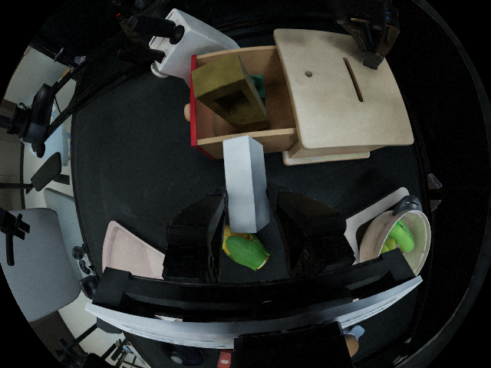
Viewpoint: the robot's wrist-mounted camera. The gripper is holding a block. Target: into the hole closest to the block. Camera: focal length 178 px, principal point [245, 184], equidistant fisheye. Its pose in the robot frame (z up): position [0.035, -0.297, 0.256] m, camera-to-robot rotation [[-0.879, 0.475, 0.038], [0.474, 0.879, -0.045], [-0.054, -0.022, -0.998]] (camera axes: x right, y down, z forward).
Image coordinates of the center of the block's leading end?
[244, 142]
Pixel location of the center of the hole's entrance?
[235, 104]
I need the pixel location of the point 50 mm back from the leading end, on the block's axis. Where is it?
[249, 202]
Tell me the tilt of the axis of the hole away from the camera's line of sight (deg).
62°
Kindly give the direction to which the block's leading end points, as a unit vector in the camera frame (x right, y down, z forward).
[-0.09, -1.00, 0.03]
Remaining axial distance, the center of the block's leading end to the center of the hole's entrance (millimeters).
37.5 mm
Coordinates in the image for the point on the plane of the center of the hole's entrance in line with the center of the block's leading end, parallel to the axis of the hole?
[235, 103]
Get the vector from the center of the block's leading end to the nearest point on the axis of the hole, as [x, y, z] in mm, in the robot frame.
[0.0, 0.0, -0.6]
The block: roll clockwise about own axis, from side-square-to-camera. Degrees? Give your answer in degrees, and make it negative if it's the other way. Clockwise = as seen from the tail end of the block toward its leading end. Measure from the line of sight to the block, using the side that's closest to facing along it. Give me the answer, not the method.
-22
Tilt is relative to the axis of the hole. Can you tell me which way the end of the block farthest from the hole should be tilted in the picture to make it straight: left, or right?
Right
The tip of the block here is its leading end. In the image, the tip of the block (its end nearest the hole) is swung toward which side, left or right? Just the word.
right
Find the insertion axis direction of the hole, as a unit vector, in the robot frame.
[-0.27, -0.96, 0.00]
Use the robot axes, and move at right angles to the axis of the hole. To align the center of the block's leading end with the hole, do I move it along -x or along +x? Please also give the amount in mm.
0.0 mm
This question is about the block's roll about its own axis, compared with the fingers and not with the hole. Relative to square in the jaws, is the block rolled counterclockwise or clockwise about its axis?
Counterclockwise
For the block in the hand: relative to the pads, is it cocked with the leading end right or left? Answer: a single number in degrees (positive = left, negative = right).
+4
